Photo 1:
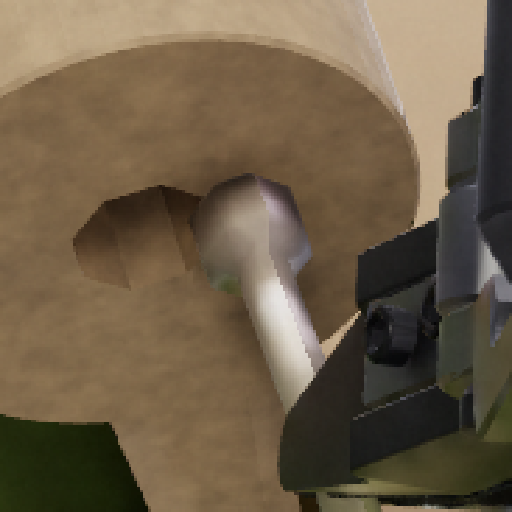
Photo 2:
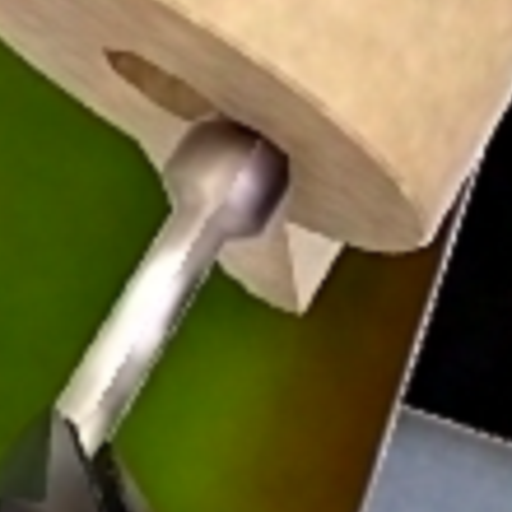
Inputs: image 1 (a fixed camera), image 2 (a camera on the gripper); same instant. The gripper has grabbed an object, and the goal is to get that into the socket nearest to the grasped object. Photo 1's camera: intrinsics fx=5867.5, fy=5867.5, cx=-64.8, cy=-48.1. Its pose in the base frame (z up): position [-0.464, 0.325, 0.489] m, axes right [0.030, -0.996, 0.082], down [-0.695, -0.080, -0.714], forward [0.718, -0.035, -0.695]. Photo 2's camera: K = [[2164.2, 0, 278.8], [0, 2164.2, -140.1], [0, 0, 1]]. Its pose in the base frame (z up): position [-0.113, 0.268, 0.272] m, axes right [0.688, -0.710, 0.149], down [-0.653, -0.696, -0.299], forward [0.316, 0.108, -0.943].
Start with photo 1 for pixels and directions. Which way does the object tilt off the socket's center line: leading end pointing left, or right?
Left
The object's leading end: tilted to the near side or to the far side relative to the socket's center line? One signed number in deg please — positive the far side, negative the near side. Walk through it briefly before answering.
If it were straight, the object would be seen about 49° from end-on
It's seen about 46° from end-on
Its rear end leans 49 - 46 = 3° to the near side, so its leading end points to the far side
Answer: 3
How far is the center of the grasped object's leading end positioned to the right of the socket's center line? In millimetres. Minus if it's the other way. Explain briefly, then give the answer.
Leading end at (239, 207), socket at (145, 238)
Gap along the axis ≈ 0.8 mm
Pushed straight in, it lands at (237, 201)
Its miss has a component of 98.5 px right
Scale that way ≈ 10.23 px/mm
Offset = 98.5 / 10.23 = 9.6 mm
Answer: 9.6
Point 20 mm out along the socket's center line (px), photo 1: (191, 390)
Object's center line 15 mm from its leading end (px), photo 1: (278, 313)
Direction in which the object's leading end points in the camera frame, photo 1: [-0.21, -0.64, 0.74]
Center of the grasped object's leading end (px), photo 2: (249, 142)
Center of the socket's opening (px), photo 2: (168, 92)
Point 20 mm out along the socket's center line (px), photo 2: (52, 274)
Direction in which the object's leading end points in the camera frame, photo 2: [0.49, -0.78, 0.40]
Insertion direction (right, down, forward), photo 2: [0.51, -0.79, 0.33]
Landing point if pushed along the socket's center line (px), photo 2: (254, 134)
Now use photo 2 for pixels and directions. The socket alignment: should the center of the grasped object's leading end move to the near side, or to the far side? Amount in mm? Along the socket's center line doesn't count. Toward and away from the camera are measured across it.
4.1 mm to the far side
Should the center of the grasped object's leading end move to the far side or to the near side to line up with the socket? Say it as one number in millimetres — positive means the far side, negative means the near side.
4.1
